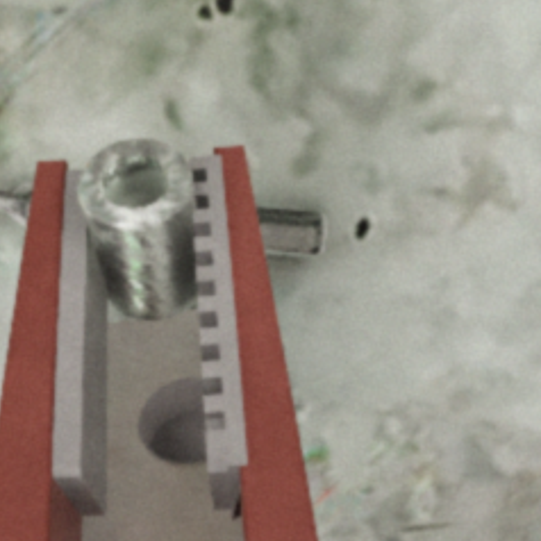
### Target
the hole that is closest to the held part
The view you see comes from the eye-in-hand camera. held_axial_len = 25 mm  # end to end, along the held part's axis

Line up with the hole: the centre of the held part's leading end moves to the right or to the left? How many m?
Right, 0.0003 m
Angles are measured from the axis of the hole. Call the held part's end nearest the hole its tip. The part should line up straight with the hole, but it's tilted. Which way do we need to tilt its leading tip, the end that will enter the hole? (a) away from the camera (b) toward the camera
b
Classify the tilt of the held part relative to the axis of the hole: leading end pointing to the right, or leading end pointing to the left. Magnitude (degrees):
Left, 0.1 degrees
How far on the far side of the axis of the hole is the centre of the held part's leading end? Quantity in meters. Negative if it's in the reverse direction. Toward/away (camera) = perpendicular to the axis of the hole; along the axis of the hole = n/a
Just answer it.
0.0024
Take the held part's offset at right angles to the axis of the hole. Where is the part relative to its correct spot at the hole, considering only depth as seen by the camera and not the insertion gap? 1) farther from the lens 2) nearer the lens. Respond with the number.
1
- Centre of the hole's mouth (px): x=188, y=422
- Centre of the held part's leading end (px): x=156, y=283
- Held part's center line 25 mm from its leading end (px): x=134, y=182
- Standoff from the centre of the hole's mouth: 0.0445 m
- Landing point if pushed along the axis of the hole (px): x=184, y=411
